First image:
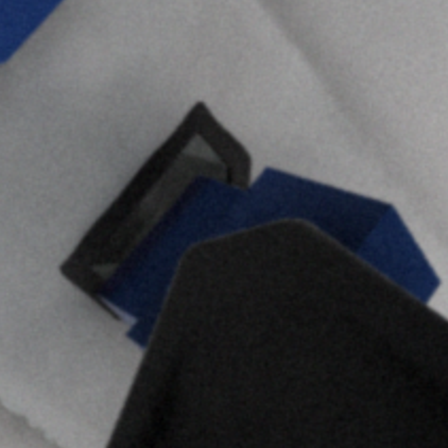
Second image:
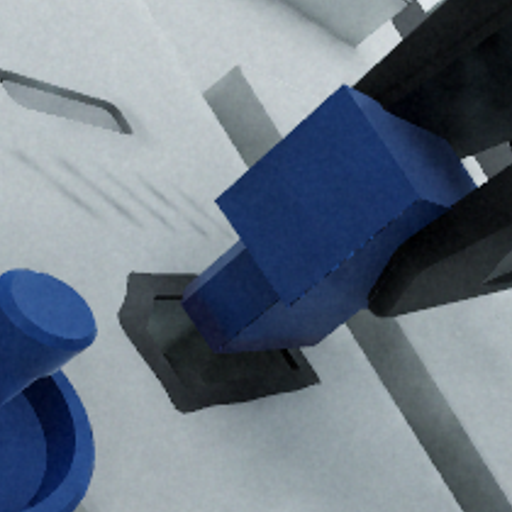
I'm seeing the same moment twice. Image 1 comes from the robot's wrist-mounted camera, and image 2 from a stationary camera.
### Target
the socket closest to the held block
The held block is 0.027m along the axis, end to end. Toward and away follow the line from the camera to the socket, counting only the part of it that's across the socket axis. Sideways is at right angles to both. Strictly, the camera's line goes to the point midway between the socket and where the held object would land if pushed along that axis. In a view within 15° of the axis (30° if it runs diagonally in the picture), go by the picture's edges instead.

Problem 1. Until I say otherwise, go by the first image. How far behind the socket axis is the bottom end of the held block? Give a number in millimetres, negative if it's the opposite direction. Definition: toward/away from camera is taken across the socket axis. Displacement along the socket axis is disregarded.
0.0
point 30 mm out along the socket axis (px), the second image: (451, 170)
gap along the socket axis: 1.7 mm
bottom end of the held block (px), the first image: (168, 255)
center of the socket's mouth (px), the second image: (223, 336)
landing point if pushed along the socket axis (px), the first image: (159, 251)
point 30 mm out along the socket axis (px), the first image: (368, 306)
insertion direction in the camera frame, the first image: [-0.49, -0.04, 0.87]
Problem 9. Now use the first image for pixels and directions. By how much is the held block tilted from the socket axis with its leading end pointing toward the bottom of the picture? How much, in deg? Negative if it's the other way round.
0
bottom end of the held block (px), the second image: (249, 319)
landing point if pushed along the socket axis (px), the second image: (237, 328)
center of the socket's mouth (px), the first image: (172, 224)
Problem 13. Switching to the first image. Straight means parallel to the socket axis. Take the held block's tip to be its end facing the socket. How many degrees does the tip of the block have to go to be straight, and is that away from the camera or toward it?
3°, away from the camera
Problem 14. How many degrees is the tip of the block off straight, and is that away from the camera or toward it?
3°, toward the camera
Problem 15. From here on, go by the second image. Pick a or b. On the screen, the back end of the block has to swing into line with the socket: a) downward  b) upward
a
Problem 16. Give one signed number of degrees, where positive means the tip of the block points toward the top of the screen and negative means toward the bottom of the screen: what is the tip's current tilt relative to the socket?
-3
